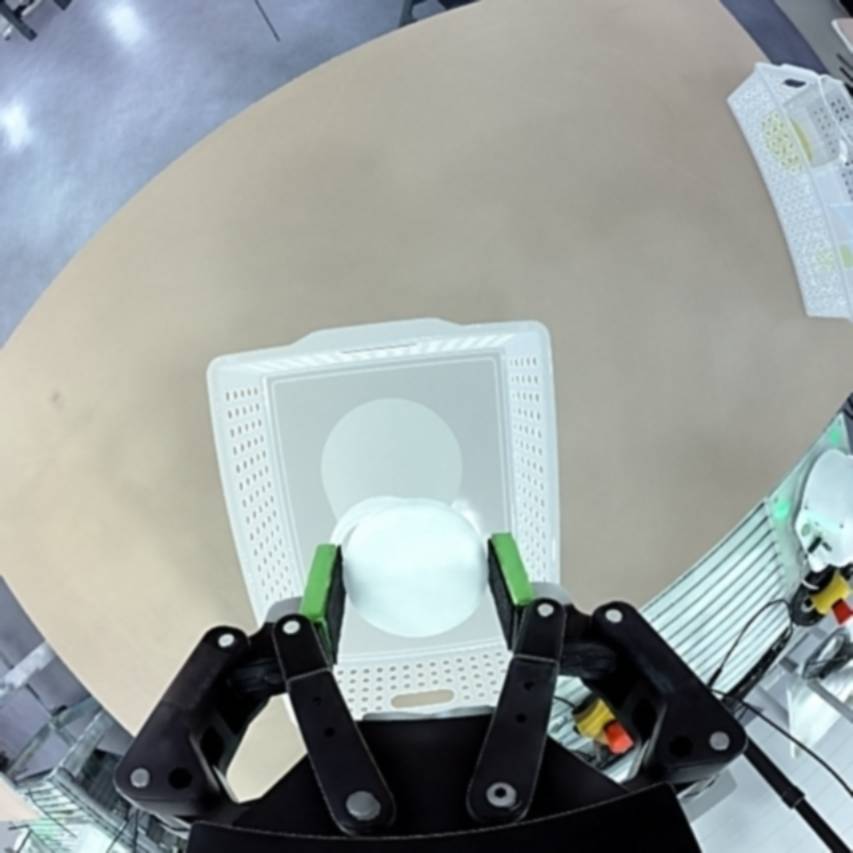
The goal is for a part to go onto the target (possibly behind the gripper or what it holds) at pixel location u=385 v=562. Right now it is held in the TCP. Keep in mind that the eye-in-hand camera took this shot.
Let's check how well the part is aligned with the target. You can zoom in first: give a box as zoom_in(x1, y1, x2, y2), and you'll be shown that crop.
zoom_in(340, 450, 640, 750)
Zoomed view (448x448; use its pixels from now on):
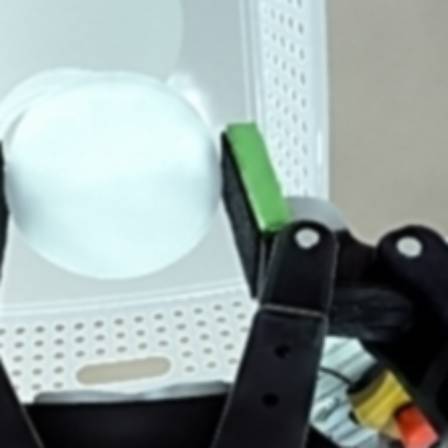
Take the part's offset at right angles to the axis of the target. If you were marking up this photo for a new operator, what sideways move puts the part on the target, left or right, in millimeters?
Left, 11 mm
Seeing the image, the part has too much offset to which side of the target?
The right
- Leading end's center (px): [112, 167]
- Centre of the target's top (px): [68, 167]
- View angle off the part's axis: 25 degrees
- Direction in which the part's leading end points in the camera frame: [-0.05, -0.13, 0.99]
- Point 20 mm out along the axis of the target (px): [66, 204]
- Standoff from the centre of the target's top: 1 mm
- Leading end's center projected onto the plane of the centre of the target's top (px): [112, 165]
